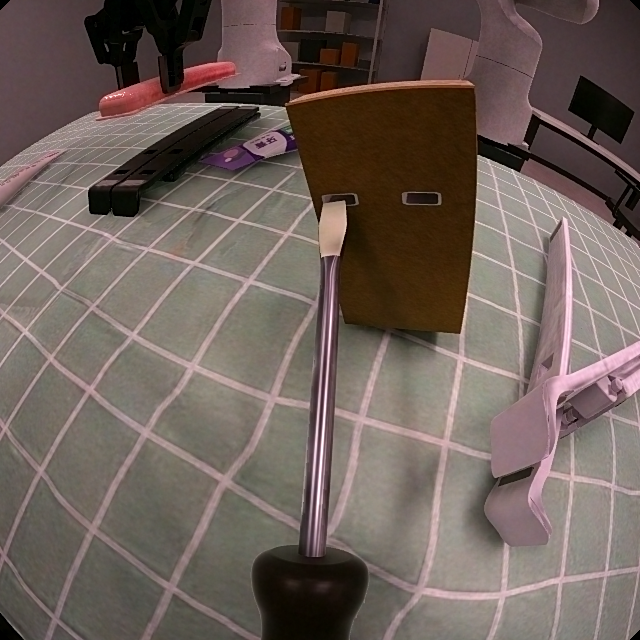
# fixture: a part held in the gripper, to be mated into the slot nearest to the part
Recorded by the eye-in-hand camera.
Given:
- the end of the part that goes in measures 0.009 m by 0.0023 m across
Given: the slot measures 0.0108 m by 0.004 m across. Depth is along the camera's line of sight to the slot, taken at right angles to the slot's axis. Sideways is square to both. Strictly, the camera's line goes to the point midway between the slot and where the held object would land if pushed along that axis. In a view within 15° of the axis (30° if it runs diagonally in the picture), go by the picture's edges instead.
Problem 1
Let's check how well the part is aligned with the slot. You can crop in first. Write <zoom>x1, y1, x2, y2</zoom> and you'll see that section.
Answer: <zoom>270, 160, 390, 280</zoom>
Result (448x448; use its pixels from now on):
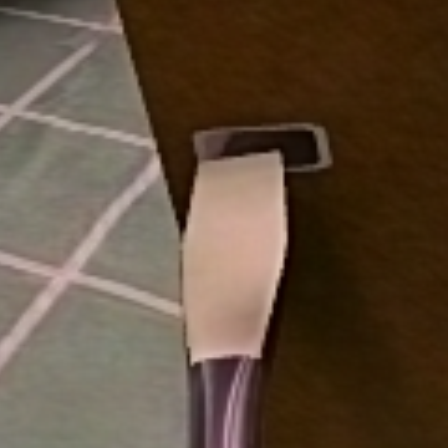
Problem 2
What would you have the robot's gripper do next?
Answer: Swing the part's rear end 16.8° left and 4.0° closer to the camera, pivoting on its leading end. Move the part 1.1 mm right and 0.7 mm closer to the camera. Then push it straight in.
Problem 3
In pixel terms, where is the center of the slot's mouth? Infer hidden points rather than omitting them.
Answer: (261, 149)
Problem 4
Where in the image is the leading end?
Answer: (241, 160)
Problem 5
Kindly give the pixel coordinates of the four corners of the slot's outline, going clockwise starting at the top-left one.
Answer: (201, 133), (314, 127), (321, 166), (210, 171)
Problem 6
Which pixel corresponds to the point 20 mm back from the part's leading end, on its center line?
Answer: (232, 319)
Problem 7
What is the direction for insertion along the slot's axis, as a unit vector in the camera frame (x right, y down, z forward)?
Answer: [0.30, -0.74, 0.60]
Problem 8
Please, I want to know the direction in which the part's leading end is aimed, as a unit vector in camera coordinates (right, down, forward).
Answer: [0.07, -0.88, 0.48]
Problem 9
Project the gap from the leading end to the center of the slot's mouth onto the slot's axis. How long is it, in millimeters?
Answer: 2.3 mm
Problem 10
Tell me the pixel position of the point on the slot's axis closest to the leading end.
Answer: (254, 160)
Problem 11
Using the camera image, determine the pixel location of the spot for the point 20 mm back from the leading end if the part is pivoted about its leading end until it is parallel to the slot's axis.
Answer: (171, 278)
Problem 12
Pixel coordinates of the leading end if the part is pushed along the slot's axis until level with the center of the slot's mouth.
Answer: (247, 149)
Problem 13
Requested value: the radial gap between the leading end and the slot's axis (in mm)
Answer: 1.3 mm
